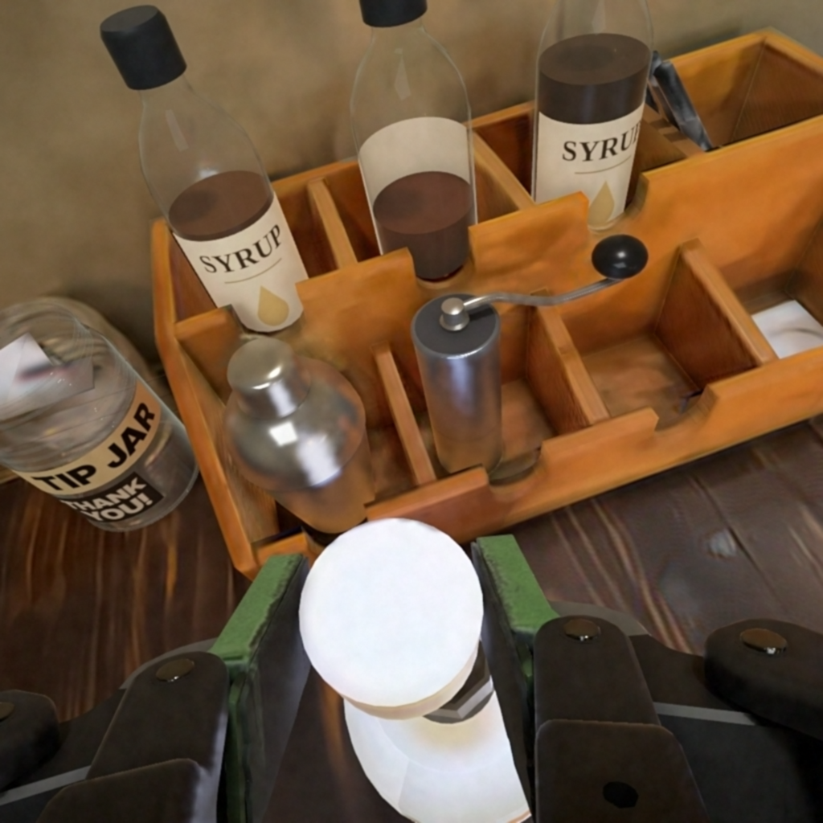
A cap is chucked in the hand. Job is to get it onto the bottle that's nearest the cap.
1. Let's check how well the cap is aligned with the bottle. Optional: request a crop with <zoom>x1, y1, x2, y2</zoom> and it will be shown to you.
<zoom>240, 503, 560, 823</zoom>
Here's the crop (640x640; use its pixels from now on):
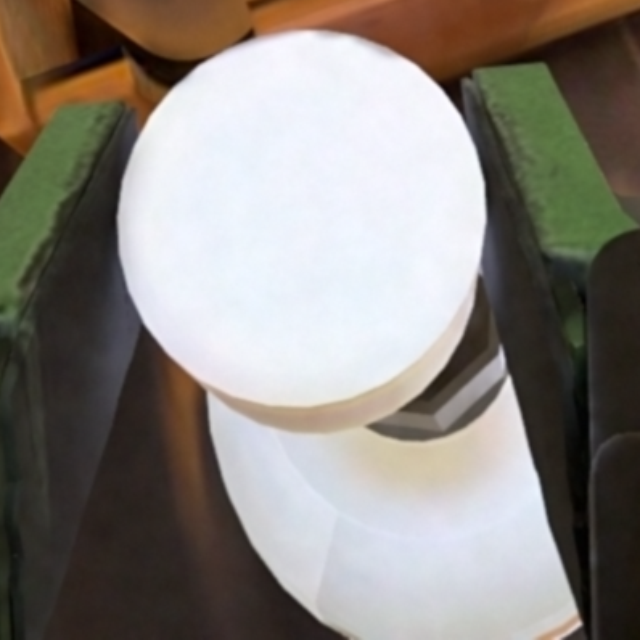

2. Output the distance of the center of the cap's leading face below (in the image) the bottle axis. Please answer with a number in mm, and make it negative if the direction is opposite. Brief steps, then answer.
Leading end at [317, 252], bottle at [399, 296]
Gap along the axis ≈ 30.9 mm
Pushed straight on, it lands at [357, 312]
Its miss has a component of 13.9 px toward the bottom of the picture
Scale that way ≈ 8.5 px/mm
Offset = 13.9 / 8.5 = 1.6 mm
Answer: 1.6
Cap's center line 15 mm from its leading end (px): [303, 211]
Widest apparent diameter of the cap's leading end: 335 px
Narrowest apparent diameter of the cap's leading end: 315 px
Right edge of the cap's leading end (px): [477, 250]
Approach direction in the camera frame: [0.15, 0.56, 0.81]
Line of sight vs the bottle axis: 13°
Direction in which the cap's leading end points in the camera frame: [0.06, 0.58, 0.81]
